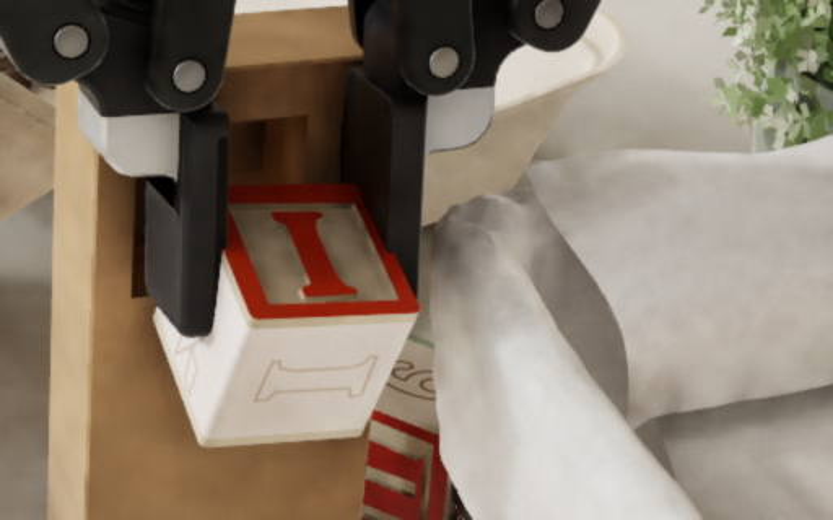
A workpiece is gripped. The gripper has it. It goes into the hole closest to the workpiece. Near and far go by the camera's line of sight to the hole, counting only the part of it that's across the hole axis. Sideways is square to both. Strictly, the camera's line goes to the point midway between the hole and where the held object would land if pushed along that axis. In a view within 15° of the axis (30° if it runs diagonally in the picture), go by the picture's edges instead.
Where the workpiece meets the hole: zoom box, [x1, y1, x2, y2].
[60, 130, 450, 520]
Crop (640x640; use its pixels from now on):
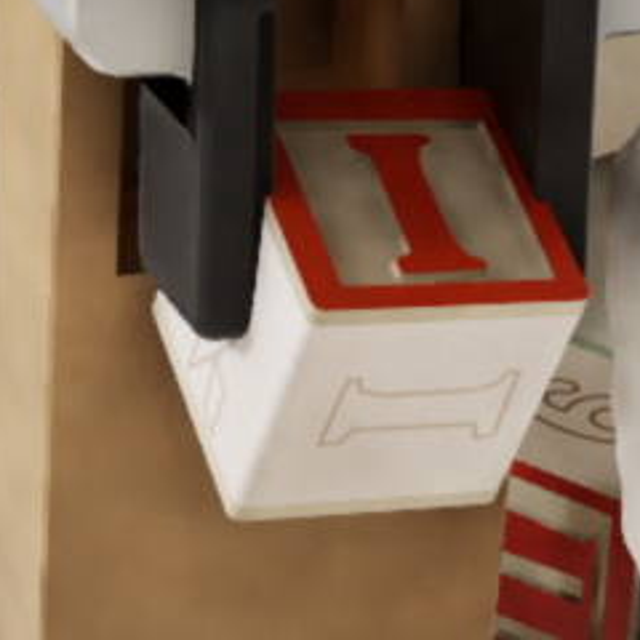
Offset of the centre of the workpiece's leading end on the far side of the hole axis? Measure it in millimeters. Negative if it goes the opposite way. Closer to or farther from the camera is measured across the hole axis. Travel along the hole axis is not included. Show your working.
Leading end at [319, 196], hole at [261, 126]
Gap along the axis ≈ 6.6 mm
Pushed straight in, it lands at [296, 167]
Its miss has a component of 54.3 px to the far side
Scale that way ≈ 8.01 px/mm
Offset = 54.3 / 8.01 = 6.8 mm
Final answer: 6.8
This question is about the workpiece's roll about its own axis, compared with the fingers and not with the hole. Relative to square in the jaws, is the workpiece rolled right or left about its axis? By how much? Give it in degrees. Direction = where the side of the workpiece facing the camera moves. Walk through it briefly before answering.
Across its leading end, its midline runs from [185, 199] to [449, 193]
Square in the fingers, that would run from [182, 212] to [453, 181]
So it's rolled about 7° right
Final answer: 7 degrees right
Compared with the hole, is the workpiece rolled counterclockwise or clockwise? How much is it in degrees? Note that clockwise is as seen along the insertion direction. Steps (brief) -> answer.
Across its leading end, its midline runs from [185, 199] to [449, 193]
Matched to the hole, that would run from [182, 211] to [453, 182]
So it's rolled about 6° clockwise
Final answer: 6 degrees clockwise
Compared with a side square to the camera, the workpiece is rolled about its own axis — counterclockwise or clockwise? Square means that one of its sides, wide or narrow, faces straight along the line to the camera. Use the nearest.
clockwise
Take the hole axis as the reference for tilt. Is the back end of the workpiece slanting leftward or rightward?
It slants leftward.
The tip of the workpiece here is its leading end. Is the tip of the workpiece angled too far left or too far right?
Too far right
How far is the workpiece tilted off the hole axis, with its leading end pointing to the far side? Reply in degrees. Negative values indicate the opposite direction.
-14
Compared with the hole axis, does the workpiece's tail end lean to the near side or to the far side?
far side
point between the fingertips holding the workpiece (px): [364, 290]
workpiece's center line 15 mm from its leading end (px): [364, 303]
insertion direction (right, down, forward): [-0.42, -0.46, 0.78]
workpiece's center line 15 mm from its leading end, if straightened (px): [375, 265]
